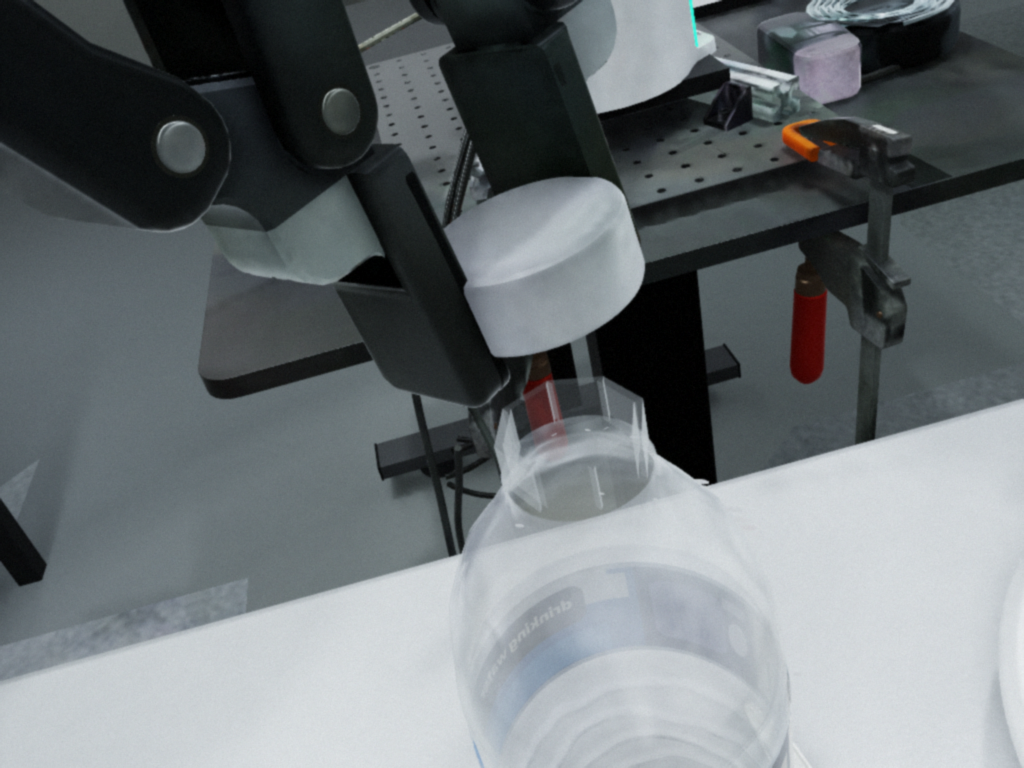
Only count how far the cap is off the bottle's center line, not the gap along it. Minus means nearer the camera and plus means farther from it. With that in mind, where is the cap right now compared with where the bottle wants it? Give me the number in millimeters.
+3 mm

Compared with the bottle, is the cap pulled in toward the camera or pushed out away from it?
Pushed out

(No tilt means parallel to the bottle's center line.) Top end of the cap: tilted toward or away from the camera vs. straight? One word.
away

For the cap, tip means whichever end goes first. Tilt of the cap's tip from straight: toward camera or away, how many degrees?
Toward, 2°

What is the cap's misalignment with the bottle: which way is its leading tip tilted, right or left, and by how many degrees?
Right, 8 degrees

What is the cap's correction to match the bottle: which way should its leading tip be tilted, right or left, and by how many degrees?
Left, 8 degrees

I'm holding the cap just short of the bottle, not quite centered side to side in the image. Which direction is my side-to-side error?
Rightward.

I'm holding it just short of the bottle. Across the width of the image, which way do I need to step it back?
To the left.

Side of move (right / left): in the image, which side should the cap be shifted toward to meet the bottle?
Left
